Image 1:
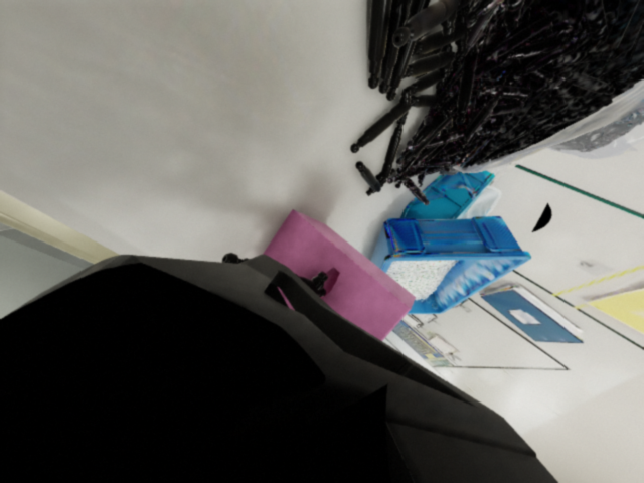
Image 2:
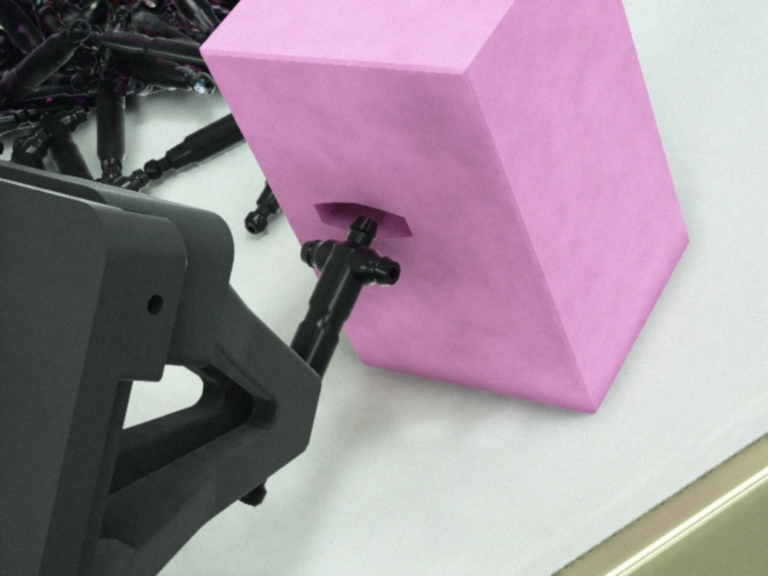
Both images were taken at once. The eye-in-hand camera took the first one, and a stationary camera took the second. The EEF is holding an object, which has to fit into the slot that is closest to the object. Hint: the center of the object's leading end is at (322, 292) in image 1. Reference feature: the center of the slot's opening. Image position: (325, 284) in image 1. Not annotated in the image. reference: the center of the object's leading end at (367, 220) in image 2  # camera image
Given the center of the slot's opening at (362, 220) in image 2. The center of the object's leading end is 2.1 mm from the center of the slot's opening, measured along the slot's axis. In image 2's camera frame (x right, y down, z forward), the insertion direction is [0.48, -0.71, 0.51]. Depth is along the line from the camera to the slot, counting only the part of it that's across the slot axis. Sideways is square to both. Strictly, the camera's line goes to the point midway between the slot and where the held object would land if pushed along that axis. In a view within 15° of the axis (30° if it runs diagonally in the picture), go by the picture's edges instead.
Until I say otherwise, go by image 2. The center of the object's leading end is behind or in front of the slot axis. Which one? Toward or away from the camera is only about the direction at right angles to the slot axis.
In front
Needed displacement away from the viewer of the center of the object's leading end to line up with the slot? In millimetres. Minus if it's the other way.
4.1
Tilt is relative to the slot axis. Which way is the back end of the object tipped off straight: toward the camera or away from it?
The back end is tipped away from the camera.
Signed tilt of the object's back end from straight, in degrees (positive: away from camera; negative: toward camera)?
+18°
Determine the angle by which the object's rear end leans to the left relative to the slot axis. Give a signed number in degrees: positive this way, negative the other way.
-12
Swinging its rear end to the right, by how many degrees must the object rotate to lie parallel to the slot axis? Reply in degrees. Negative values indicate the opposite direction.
-12
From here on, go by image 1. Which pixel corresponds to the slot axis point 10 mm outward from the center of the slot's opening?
(317, 285)
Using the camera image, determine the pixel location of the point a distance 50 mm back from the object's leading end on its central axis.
(244, 265)
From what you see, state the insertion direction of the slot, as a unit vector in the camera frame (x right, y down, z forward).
[0.44, 0.12, 0.89]
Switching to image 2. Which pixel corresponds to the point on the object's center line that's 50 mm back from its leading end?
(262, 463)
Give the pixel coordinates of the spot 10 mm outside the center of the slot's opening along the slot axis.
(336, 256)
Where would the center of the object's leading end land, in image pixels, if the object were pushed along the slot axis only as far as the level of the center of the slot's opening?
(372, 213)
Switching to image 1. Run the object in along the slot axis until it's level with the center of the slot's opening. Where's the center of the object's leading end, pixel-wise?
(324, 292)
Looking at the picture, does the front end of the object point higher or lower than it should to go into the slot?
lower
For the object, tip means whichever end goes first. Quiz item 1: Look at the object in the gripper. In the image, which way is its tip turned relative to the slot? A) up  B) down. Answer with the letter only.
B
